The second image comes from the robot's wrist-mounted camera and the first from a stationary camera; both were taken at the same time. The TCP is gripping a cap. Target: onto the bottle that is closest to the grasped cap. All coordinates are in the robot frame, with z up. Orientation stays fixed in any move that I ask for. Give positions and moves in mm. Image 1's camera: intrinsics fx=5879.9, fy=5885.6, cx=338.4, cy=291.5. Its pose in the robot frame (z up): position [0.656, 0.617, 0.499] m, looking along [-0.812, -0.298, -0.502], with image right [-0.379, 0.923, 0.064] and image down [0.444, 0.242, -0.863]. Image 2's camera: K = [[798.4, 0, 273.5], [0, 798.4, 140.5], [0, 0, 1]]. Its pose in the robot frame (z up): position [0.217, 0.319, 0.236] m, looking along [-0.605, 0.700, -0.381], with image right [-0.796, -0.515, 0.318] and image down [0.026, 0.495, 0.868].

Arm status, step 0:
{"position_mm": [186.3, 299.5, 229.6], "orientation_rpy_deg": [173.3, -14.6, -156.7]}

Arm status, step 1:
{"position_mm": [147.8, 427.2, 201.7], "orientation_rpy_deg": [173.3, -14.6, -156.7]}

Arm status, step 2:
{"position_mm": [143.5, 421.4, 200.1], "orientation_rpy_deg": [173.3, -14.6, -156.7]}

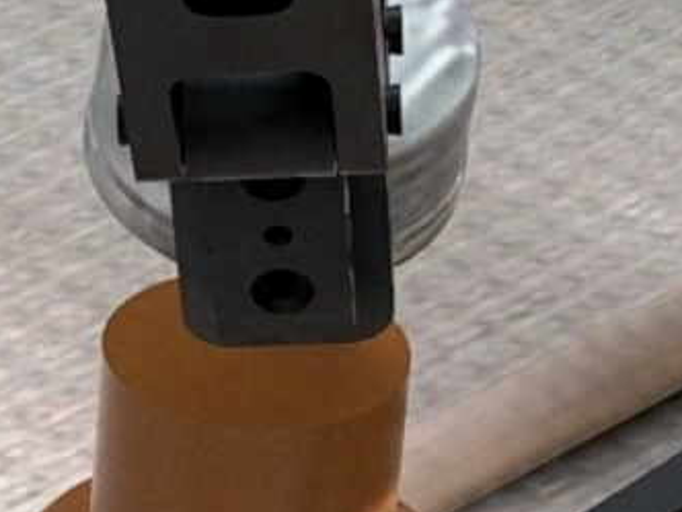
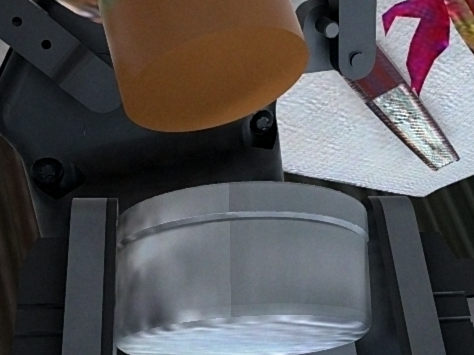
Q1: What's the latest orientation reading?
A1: [173.3, -14.6, -156.7]
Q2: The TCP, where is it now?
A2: [143.5, 421.4, 200.1]
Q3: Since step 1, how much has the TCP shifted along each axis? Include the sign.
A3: [-4.3, -5.8, -1.6]
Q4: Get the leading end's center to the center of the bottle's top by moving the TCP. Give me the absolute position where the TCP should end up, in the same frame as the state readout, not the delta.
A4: [139.9, 419.6, 174.0]
